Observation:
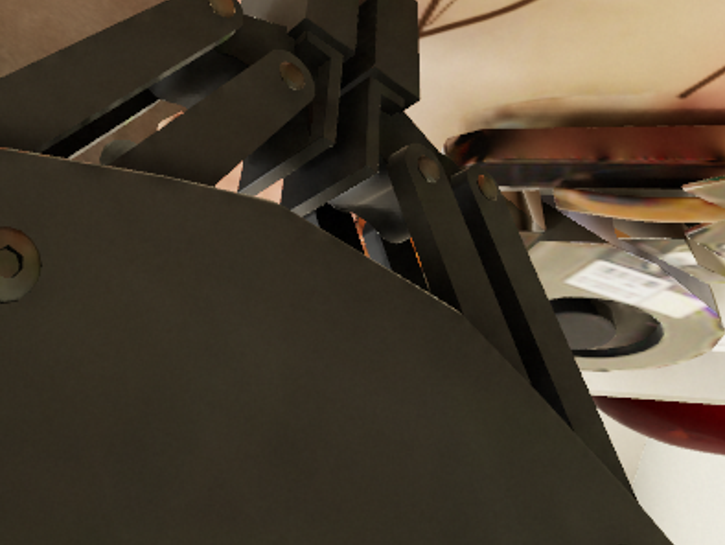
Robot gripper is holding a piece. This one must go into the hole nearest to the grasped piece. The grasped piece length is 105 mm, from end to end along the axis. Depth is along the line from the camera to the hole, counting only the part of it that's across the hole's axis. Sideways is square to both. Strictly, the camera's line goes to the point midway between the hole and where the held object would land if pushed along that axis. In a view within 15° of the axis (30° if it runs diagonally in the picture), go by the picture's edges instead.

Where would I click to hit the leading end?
x=176, y=145
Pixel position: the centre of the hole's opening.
x=127, y=165
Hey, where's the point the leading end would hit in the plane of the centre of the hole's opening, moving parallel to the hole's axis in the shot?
x=146, y=173
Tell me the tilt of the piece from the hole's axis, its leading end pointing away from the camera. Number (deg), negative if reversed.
-7
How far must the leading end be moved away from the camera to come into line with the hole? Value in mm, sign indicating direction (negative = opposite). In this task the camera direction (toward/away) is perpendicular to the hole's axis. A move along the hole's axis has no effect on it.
-2.0
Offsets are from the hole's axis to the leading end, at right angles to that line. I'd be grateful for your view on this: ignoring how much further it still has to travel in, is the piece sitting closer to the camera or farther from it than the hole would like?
farther
